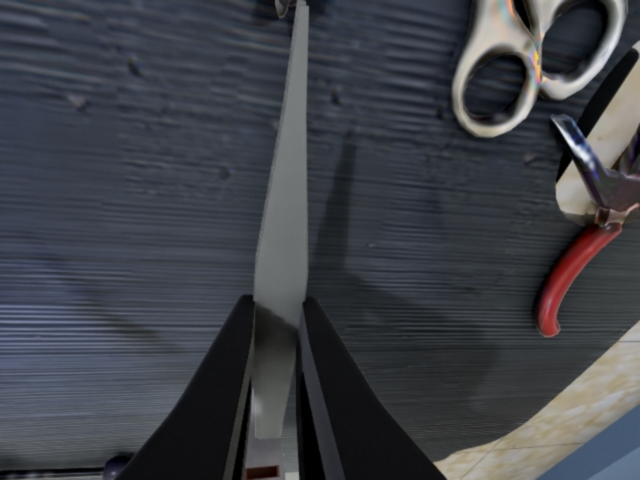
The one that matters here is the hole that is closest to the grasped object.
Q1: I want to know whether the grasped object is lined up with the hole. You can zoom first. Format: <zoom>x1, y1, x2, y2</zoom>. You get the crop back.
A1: <zoom>200, 330, 350, 480</zoom>
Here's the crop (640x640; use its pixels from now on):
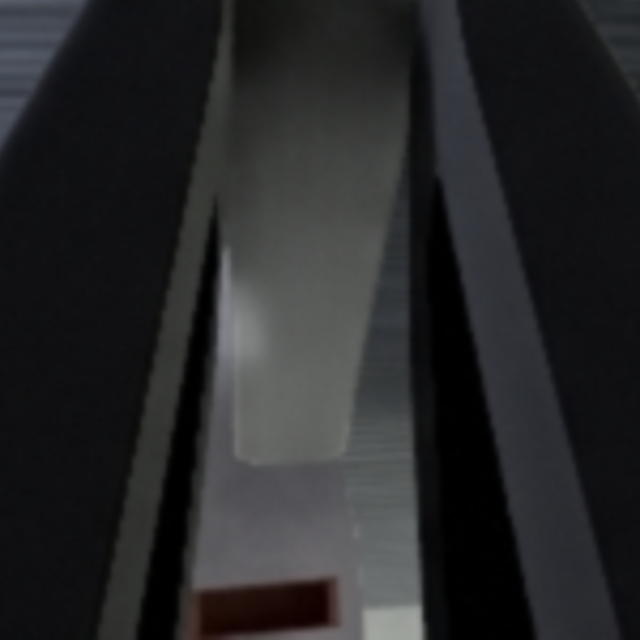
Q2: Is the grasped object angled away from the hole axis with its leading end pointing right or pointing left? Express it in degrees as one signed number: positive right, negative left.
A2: 1
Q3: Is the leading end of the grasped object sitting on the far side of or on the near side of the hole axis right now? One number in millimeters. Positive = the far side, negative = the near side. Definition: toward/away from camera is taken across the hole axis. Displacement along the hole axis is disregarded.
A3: 4
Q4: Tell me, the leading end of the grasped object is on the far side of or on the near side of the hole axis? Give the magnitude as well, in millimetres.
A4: far side, 4 mm
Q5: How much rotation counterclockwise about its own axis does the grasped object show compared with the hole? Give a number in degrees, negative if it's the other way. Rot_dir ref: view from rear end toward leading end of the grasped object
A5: -2
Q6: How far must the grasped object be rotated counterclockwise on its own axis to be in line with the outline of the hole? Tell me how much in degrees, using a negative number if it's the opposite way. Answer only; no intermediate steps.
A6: 2
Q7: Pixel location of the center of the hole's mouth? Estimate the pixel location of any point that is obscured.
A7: (264, 609)
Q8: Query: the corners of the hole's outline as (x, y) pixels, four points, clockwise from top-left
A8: (199, 593), (327, 581), (329, 624), (198, 638)
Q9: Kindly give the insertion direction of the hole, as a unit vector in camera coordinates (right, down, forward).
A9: [-0.14, 0.78, 0.61]
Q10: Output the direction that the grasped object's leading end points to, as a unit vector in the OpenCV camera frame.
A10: [-0.12, 0.78, 0.61]
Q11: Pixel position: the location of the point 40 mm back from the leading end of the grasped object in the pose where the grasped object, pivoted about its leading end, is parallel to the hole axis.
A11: (323, 131)
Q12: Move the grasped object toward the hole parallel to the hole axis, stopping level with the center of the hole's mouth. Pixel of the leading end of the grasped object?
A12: (277, 559)
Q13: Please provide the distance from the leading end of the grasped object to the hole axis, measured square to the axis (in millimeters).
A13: 4 mm
